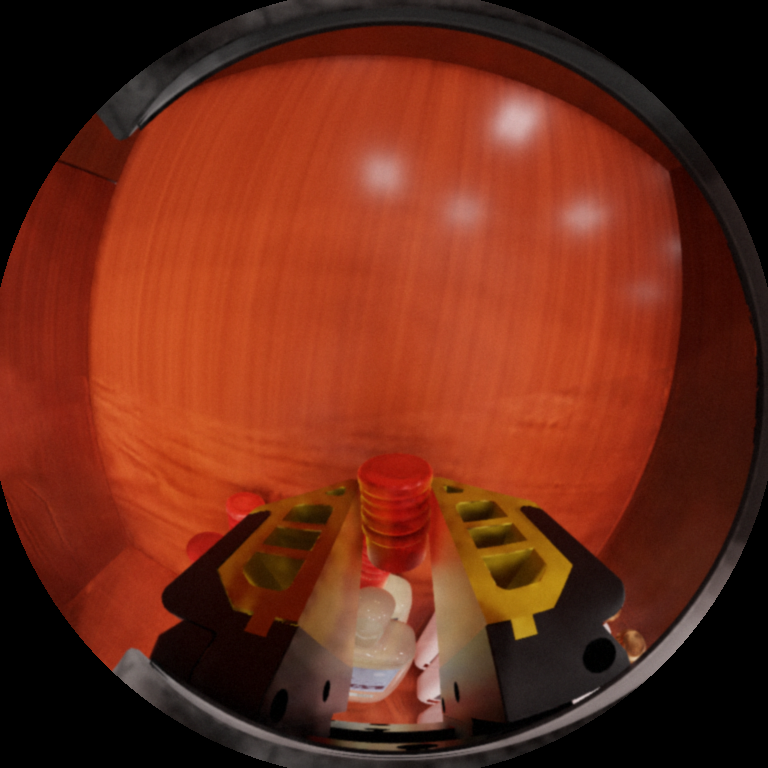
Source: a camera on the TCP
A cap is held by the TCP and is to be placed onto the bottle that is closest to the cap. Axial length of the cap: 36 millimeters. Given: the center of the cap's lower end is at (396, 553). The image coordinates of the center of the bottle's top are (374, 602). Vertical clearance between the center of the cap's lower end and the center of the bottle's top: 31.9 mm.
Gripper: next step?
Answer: Swing the cap's top 12° to the right, pivoting on its lower end. Shift the cap 2.8 mm to the left and 3.2 mm nearer to the camera. Then slide it straight on.
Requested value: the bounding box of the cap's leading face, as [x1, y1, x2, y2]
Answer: [367, 535, 425, 574]
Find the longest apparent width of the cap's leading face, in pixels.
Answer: 58
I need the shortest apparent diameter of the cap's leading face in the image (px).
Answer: 39
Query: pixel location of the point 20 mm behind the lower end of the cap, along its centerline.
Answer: (396, 511)
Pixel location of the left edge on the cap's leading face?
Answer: (368, 549)
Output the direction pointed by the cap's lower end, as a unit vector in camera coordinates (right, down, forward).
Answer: [0.04, 0.98, 0.18]
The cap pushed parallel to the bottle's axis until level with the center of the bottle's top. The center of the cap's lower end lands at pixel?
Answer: (382, 598)
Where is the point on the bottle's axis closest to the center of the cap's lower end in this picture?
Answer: (387, 557)
